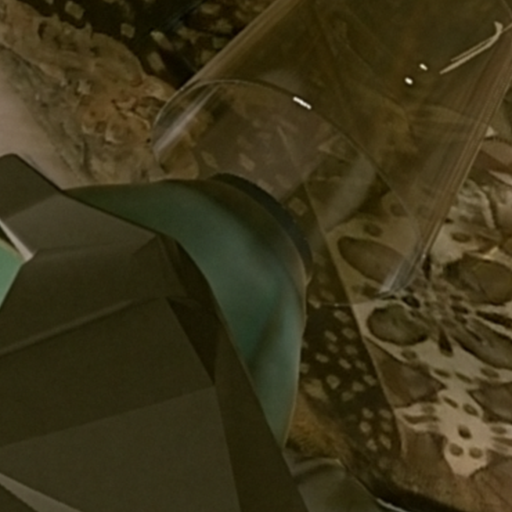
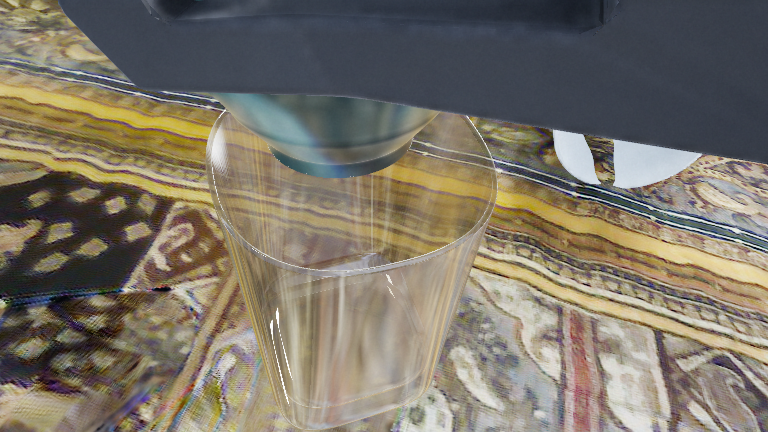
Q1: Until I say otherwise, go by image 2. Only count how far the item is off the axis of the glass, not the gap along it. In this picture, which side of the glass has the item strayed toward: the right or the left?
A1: It has strayed toward the left.

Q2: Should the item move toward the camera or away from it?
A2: away

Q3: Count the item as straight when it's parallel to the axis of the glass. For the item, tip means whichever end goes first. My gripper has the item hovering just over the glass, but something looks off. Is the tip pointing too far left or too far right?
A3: Too far right.

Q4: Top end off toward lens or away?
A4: away

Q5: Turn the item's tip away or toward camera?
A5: away
